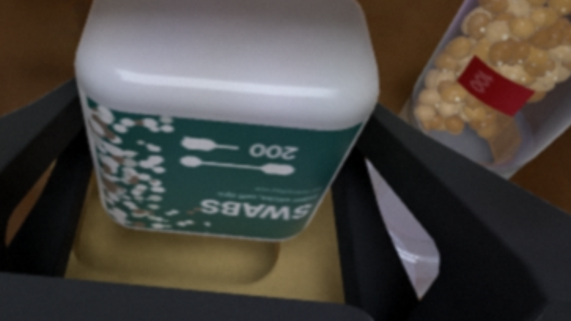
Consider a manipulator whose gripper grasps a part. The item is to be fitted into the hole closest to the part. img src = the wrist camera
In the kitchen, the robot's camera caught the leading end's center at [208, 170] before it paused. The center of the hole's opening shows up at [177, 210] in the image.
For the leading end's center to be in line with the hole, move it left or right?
left
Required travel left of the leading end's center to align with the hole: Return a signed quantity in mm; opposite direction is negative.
+9.6
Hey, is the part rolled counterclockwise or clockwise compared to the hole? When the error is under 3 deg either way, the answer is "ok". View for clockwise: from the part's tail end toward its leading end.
ok
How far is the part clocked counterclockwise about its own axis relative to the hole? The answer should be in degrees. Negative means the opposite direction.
+1
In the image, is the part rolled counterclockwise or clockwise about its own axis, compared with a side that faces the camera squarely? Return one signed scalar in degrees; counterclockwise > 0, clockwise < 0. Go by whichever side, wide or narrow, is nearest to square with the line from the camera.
+5
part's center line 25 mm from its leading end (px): [215, 124]
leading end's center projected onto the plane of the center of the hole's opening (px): [207, 187]
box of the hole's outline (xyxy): [69, 148, 279, 284]
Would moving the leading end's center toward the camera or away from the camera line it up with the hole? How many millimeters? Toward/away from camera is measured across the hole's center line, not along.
toward, 7.6 mm
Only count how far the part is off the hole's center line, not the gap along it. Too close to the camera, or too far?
Too far.
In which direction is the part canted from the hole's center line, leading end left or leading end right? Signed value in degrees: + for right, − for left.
-3
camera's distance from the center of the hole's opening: 15.6 cm
